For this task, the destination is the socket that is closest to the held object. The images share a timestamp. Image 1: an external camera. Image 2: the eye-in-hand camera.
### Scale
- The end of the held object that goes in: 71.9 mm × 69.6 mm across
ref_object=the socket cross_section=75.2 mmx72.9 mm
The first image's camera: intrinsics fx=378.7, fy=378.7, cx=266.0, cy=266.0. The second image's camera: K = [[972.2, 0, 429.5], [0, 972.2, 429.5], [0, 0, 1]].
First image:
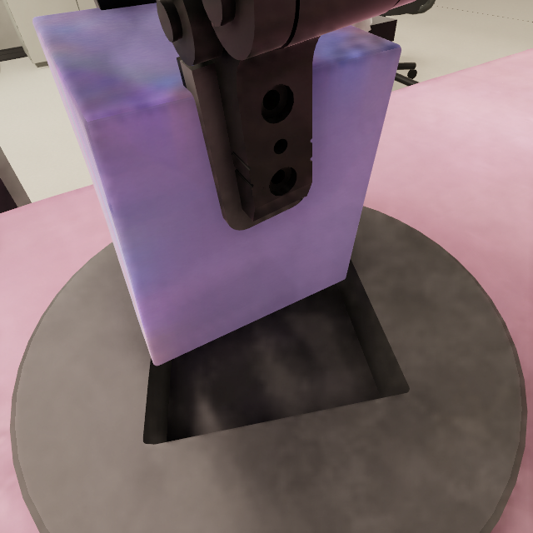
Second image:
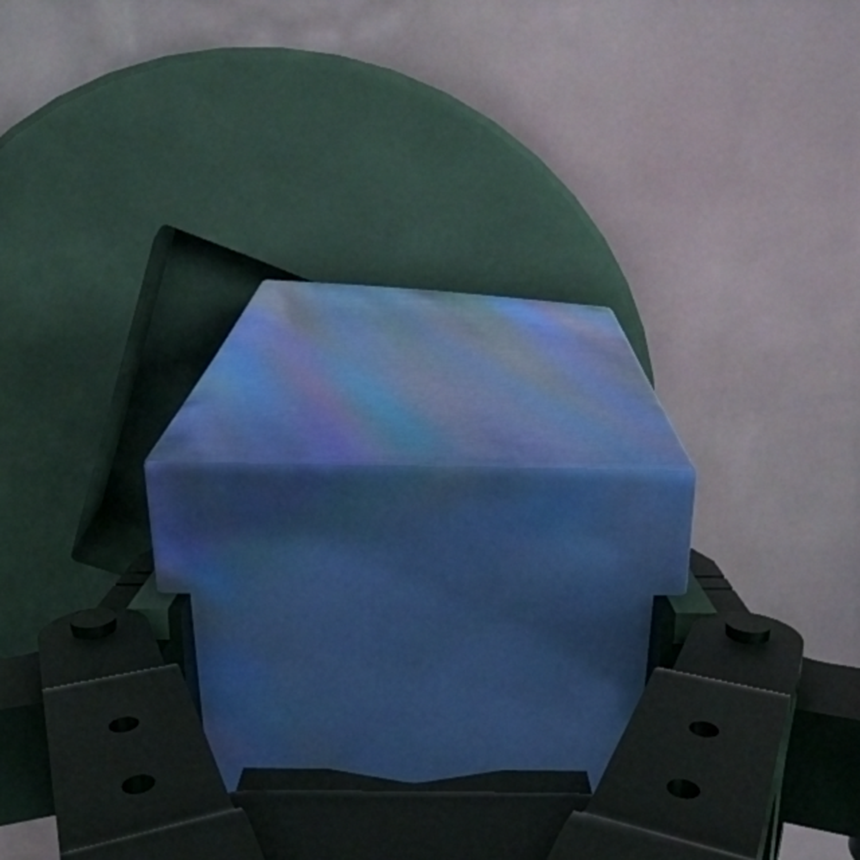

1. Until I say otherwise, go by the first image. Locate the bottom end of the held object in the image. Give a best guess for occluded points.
(221, 256)
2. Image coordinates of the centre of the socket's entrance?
(264, 318)
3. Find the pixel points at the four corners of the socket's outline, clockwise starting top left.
(158, 261), (340, 237), (415, 399), (142, 445)
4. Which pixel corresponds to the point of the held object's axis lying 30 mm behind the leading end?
(213, 191)
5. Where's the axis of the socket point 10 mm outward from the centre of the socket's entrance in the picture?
(262, 298)
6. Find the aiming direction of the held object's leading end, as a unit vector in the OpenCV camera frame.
[0.00, 0.68, 0.73]
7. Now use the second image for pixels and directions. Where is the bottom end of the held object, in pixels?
(432, 461)
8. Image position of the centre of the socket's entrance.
(278, 458)
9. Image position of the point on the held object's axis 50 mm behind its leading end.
(431, 586)
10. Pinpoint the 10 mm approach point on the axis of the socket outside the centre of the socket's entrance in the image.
(274, 477)
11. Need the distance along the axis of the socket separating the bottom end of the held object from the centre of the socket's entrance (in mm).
4.6 mm
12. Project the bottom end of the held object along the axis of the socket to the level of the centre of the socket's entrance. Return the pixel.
(431, 452)
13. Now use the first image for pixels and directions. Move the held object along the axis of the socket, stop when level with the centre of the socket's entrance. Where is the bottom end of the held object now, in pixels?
(222, 265)
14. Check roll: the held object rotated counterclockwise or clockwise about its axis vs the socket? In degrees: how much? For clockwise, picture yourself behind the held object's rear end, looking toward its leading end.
Counterclockwise, 19°
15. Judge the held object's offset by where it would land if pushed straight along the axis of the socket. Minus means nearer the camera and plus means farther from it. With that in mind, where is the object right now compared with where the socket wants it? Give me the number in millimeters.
+29.0 mm
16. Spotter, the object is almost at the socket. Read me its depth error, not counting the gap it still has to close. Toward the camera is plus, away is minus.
-29.0 mm
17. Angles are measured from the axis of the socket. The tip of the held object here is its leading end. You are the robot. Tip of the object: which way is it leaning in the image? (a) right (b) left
b
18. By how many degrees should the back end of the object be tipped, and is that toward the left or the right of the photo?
2°, toward the left.
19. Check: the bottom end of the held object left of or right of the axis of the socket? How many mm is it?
Left, 12.5 mm
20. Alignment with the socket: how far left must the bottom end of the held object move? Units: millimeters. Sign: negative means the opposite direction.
-12.5
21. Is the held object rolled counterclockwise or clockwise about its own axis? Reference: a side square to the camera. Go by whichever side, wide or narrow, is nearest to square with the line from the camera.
Counterclockwise
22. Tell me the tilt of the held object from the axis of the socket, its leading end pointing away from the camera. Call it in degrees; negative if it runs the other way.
3
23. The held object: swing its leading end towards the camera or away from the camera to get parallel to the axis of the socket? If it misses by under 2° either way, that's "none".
Towards
